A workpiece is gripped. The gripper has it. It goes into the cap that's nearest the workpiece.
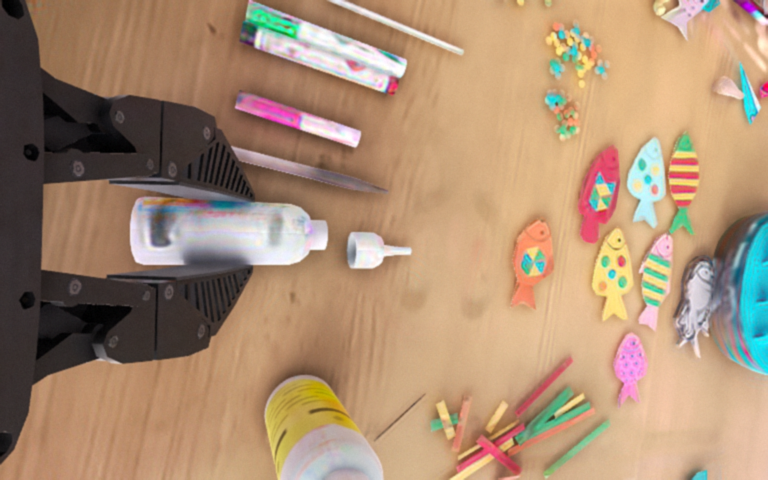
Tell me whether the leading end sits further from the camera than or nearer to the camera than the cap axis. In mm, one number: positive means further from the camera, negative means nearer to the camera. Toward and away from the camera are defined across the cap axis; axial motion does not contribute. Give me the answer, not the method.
-2

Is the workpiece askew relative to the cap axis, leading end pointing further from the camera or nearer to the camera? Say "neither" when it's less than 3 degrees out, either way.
neither

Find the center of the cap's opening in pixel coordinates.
[351, 250]

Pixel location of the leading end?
[324, 235]

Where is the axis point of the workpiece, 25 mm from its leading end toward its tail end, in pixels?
[275, 234]

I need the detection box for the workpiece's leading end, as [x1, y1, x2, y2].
[320, 220, 327, 249]

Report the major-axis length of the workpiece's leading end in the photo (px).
29

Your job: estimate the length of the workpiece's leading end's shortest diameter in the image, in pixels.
7

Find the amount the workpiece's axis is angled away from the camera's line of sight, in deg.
77

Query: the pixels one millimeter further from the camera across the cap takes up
0.5

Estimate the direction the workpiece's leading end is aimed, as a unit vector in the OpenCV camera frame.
[0.93, 0.02, 0.37]

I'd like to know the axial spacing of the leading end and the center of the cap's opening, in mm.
16

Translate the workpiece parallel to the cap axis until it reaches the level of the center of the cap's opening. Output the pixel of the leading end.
[353, 236]

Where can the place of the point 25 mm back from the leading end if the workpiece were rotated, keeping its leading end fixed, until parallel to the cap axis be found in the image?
[275, 233]
